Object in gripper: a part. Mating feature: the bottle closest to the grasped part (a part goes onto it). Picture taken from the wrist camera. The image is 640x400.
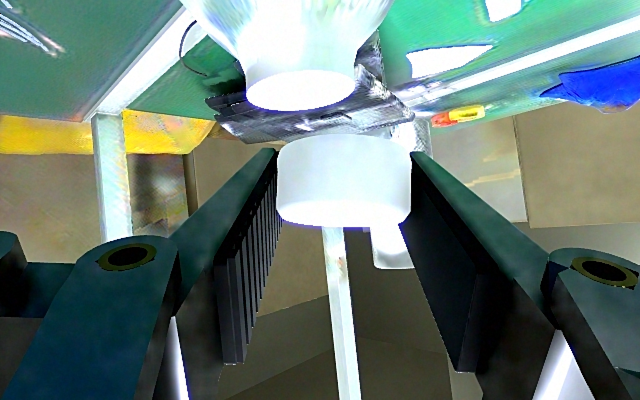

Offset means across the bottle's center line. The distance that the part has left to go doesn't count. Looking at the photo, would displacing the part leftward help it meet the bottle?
Yes

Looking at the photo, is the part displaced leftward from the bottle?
No

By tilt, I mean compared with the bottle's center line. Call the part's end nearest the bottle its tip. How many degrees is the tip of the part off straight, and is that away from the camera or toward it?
8°, away from the camera

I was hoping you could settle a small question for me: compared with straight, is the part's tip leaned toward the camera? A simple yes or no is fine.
No

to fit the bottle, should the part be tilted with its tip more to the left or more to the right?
left

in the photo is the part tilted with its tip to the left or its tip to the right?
right
